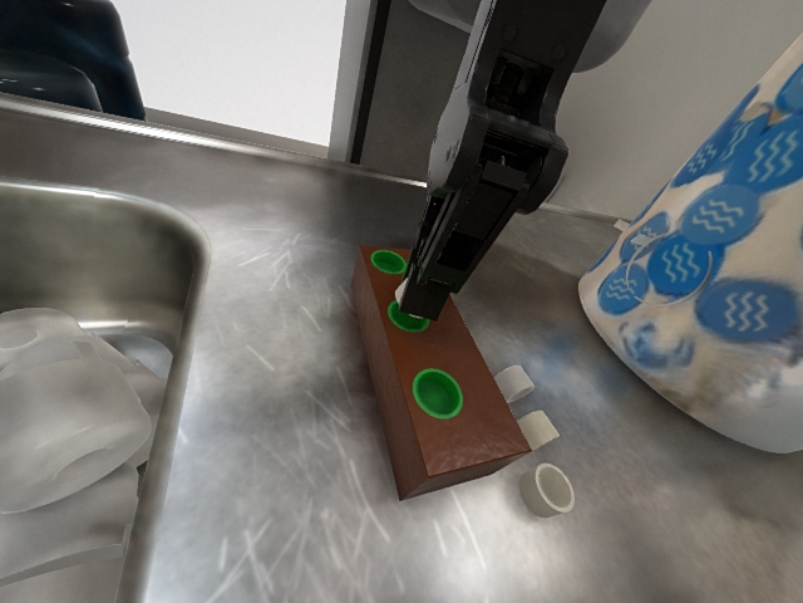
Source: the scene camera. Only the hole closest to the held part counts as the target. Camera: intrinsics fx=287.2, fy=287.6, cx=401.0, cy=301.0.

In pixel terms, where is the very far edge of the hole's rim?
[414, 303]
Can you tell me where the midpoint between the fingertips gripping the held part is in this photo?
[418, 298]
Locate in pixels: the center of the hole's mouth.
[409, 314]
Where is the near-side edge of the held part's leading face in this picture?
[406, 313]
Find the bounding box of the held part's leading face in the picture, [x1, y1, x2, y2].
[394, 290, 424, 319]
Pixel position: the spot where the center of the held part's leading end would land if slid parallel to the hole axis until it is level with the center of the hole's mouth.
[403, 316]
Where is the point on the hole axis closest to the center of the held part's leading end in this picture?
[414, 303]
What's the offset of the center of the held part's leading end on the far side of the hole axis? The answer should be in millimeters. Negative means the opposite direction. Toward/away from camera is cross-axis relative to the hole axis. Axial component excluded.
-2.5
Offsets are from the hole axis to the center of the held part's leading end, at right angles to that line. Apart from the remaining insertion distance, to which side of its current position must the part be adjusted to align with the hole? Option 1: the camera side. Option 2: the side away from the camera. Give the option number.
2
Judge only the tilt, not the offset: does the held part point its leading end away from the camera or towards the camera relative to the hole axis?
towards
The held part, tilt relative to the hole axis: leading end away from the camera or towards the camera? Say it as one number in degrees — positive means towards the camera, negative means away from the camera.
14
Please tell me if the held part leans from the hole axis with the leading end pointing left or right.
left
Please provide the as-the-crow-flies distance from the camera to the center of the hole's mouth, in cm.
14.7 cm
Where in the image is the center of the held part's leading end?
[409, 304]
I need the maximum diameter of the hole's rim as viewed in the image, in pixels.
38 px
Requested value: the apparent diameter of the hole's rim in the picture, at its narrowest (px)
26 px
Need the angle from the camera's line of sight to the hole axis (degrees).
47 degrees
